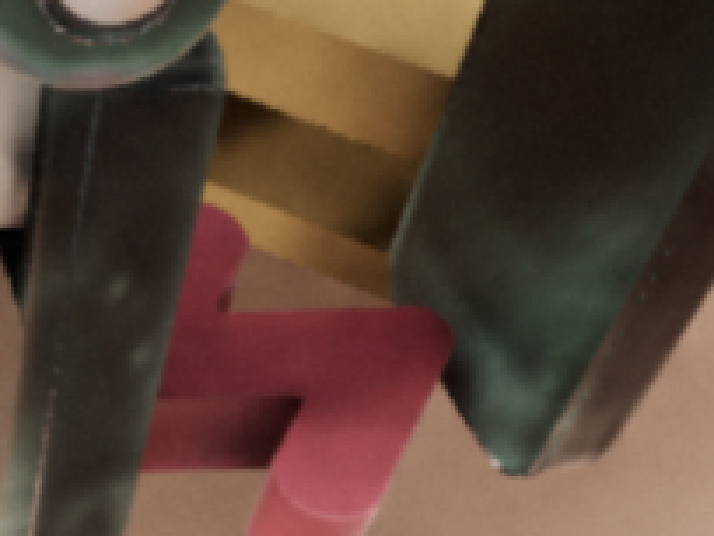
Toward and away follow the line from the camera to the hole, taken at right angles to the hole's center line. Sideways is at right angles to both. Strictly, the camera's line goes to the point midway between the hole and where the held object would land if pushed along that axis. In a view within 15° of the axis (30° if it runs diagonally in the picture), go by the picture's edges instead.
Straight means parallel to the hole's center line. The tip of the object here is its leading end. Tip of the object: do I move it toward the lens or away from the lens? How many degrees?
Away from the lens, 2°
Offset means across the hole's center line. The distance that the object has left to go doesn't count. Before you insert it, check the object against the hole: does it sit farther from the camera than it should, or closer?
Farther
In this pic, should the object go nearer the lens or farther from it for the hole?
Nearer
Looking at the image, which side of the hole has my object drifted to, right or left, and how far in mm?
Right, 5.1 mm
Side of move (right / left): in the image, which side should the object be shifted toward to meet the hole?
Left
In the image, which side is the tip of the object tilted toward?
Left
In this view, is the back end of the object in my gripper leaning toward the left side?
No
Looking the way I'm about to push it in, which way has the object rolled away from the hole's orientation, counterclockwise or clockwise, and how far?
Clockwise, 4°.
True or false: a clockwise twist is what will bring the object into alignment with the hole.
False
